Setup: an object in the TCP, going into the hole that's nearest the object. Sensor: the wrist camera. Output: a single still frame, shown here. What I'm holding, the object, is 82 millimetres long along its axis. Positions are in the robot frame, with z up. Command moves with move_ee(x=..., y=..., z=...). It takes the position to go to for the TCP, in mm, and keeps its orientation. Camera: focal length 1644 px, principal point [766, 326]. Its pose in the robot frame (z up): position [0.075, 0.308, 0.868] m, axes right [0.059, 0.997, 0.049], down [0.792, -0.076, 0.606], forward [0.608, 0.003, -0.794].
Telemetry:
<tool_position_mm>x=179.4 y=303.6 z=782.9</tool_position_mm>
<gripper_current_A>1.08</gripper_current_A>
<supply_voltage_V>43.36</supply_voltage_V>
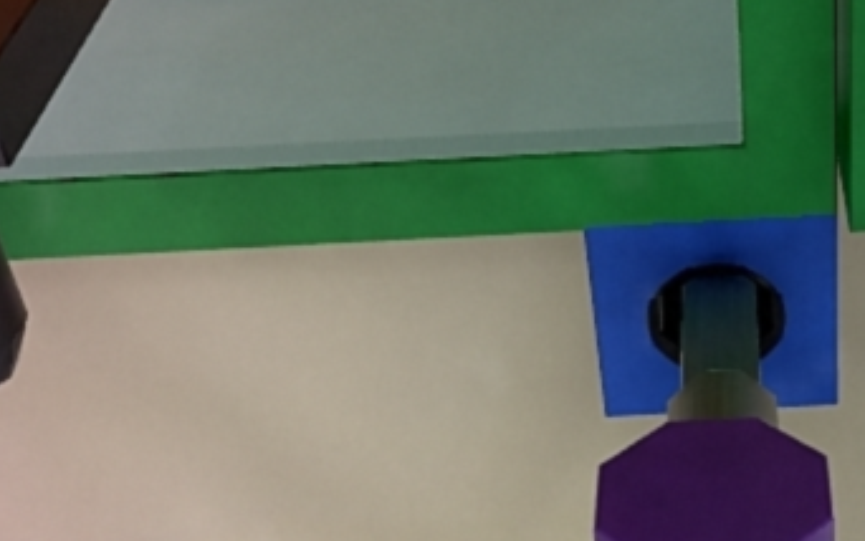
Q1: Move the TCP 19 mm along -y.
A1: move_ee(x=179.4, y=284.6, z=782.9)
